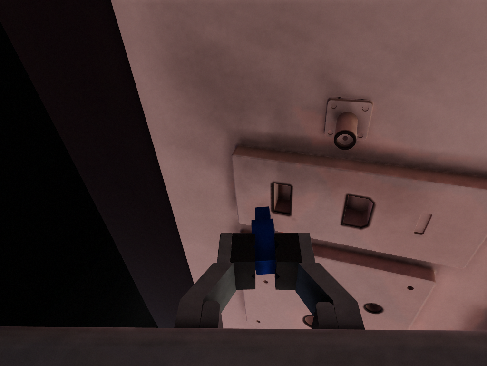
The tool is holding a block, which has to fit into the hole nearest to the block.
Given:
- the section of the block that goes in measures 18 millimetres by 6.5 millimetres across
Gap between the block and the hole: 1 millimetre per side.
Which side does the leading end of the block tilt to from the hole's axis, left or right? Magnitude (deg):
Left, 16.0°

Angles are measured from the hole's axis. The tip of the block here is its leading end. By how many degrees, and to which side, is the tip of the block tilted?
16.0° to the left

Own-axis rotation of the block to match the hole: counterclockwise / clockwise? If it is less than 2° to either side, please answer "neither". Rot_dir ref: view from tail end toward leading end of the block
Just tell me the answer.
Clockwise

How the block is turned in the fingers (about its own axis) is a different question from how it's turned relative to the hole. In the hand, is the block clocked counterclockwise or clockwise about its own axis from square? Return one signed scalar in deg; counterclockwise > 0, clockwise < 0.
7.4

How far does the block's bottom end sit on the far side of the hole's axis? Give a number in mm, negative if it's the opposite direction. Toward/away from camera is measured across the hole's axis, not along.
-2.2

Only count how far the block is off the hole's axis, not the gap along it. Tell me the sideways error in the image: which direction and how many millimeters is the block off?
Left, 4.7 mm

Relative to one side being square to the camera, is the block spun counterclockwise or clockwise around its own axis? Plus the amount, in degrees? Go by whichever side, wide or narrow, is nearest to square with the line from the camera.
Counterclockwise, 5.6°
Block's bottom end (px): (264, 220)
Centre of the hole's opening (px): (281, 199)
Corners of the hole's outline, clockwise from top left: (273, 183), (290, 186), (289, 214), (273, 211)
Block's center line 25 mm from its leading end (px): (266, 265)
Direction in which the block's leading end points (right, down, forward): [0.02, -0.66, 0.75]
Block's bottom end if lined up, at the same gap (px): (273, 226)
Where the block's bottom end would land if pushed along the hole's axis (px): (273, 193)
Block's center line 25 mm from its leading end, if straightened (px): (248, 264)
